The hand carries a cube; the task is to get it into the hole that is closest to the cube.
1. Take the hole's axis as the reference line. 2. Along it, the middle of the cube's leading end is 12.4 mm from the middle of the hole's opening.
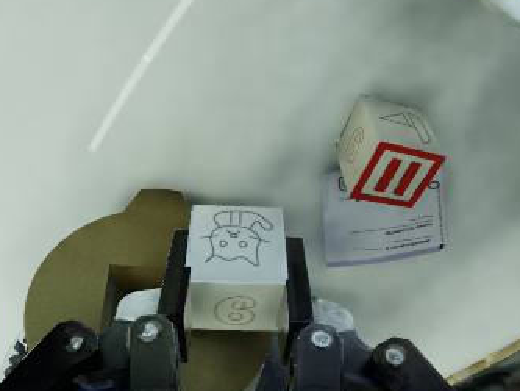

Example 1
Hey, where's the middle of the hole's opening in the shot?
(147, 303)
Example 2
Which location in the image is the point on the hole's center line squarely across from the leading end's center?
(144, 285)
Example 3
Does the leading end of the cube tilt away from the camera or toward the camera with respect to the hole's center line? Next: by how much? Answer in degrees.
away, 0.4 degrees
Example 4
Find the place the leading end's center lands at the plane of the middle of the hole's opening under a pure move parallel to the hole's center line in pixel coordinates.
(231, 311)
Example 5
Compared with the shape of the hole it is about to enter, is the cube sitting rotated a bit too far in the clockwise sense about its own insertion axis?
Yes
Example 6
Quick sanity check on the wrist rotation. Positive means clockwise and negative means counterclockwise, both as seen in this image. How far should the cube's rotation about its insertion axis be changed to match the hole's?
-2.0°
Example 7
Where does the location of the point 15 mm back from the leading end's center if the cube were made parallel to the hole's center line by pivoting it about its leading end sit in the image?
(238, 269)
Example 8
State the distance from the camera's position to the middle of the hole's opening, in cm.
17.3 cm
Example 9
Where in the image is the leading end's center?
(234, 293)
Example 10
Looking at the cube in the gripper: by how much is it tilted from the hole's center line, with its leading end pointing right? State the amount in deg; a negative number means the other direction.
3.7
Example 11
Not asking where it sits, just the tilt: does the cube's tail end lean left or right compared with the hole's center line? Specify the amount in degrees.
left, 3.7 degrees
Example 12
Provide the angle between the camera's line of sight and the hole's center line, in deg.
31.4 degrees
